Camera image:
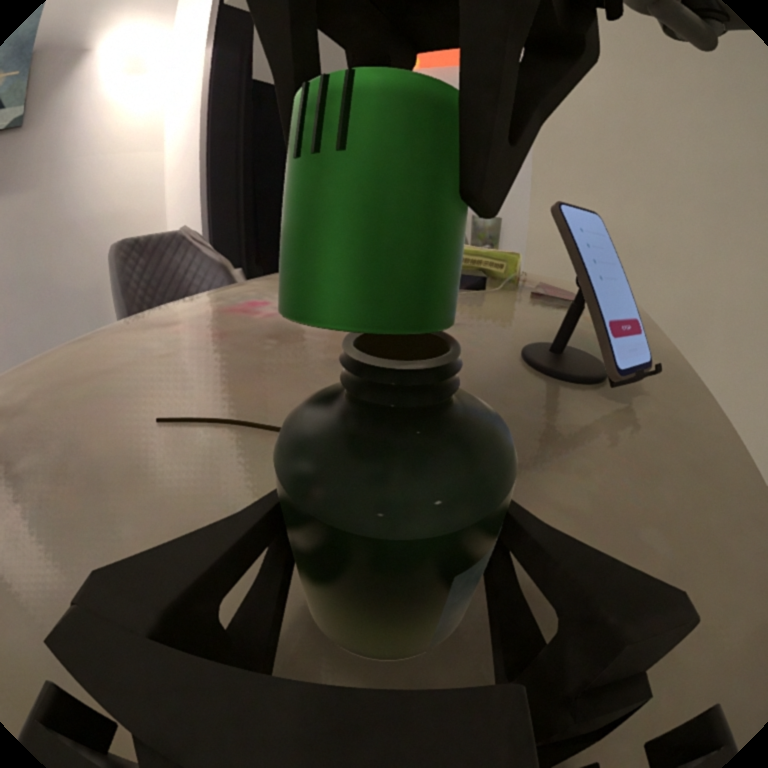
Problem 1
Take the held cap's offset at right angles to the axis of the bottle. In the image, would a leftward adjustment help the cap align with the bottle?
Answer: No

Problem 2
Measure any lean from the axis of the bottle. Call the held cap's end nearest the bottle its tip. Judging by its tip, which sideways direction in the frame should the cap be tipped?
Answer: Right

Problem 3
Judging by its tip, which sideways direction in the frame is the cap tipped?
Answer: Left

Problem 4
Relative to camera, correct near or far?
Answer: Near

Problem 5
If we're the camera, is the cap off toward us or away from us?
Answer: away from us

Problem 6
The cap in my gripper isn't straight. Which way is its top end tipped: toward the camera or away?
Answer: Away from the camera.
